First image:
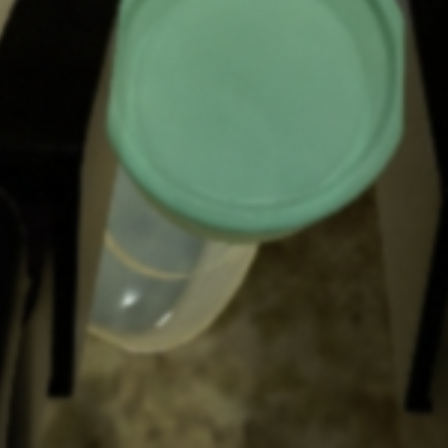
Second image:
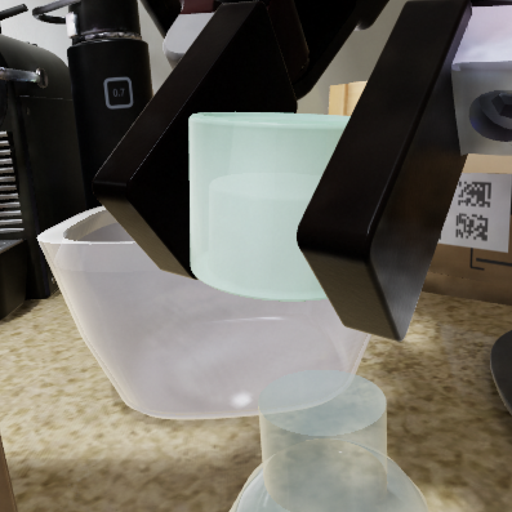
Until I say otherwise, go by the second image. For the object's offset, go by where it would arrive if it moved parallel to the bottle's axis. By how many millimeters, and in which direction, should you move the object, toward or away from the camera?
3 mm away from the camera
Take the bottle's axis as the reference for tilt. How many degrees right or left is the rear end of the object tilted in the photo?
6° right.
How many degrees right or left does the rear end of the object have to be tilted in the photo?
6° left.
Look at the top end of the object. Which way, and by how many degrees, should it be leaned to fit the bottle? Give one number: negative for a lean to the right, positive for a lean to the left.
+6°
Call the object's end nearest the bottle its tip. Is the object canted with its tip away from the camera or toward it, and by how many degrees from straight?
Tip away from the camera, 2°
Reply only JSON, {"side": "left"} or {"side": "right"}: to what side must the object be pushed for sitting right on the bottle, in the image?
{"side": "right"}
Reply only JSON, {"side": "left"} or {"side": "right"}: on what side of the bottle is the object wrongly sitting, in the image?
{"side": "left"}
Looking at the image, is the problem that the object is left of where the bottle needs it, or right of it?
It's left of it.
